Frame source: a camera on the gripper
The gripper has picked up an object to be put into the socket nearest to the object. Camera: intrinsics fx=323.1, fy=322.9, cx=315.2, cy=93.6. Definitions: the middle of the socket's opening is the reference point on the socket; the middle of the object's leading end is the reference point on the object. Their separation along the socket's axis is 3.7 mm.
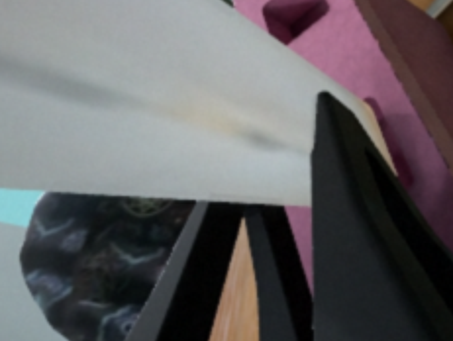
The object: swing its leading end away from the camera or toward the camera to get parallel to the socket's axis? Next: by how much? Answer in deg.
toward, 4°
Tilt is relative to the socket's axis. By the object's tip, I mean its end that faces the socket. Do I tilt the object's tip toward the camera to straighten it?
Yes.
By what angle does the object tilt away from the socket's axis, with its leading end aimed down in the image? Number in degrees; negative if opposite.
2
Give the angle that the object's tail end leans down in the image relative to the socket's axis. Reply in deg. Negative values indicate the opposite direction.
-2
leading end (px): [346, 155]
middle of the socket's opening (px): [351, 157]
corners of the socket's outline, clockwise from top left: [302, 138], [372, 91], [417, 183], [330, 227]
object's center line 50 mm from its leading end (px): [238, 114]
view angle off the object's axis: 28°
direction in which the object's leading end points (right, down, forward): [0.53, 0.32, 0.79]
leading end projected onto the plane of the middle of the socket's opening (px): [352, 157]
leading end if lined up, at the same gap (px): [346, 156]
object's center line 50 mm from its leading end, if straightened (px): [225, 119]
